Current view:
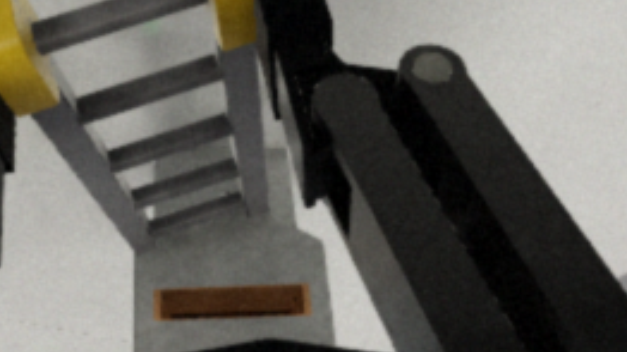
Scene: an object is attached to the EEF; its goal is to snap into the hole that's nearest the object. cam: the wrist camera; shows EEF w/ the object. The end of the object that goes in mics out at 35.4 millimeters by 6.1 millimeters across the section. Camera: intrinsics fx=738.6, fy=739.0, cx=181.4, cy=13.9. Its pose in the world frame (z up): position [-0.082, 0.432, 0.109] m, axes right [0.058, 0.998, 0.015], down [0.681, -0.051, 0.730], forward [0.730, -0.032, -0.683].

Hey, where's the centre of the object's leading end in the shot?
(203,229)

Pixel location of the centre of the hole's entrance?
(231,302)

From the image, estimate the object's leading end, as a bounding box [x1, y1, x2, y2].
[142, 204, 263, 254]

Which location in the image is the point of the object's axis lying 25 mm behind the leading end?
(192,201)

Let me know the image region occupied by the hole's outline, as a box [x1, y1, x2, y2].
[160, 284, 305, 319]

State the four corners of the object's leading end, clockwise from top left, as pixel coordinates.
(142,243), (259,204), (263,215), (145,254)

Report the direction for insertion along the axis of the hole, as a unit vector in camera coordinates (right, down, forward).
[0.05, 0.51, 0.86]

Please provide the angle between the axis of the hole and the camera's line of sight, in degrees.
9°

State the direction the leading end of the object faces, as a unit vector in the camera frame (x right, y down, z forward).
[0.12, 0.51, 0.85]

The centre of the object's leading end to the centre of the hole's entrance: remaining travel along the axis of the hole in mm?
Can't tell exactly when looking along the axis: roughly 1 to 22 mm. A look from the side would settle it.

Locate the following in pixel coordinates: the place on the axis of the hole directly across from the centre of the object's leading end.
(231,299)

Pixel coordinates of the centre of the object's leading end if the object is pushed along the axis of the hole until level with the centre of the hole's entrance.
(203,233)

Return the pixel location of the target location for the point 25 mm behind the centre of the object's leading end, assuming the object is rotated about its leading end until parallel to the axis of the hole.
(200,201)

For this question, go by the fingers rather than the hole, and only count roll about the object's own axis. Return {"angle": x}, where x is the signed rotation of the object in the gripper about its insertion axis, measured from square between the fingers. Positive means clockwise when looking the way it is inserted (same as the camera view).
{"angle": -8}

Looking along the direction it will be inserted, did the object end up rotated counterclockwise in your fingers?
Yes

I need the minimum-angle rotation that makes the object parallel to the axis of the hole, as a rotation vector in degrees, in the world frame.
[-1, 1, -4]

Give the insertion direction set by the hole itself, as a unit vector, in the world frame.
[0.98, 0.00, -0.22]

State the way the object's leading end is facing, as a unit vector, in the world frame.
[0.98, 0.07, -0.21]

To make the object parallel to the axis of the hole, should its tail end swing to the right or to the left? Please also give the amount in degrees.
right, 4°

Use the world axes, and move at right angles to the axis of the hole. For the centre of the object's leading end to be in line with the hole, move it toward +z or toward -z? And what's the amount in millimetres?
+z, 17.1 mm

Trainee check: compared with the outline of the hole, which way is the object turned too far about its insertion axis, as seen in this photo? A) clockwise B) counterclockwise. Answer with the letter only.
B

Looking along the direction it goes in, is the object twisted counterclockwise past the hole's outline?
Yes.

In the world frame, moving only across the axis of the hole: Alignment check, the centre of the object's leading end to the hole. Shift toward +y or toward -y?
+y

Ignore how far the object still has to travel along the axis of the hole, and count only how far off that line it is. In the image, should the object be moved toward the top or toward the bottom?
Bottom

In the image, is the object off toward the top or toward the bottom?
Top
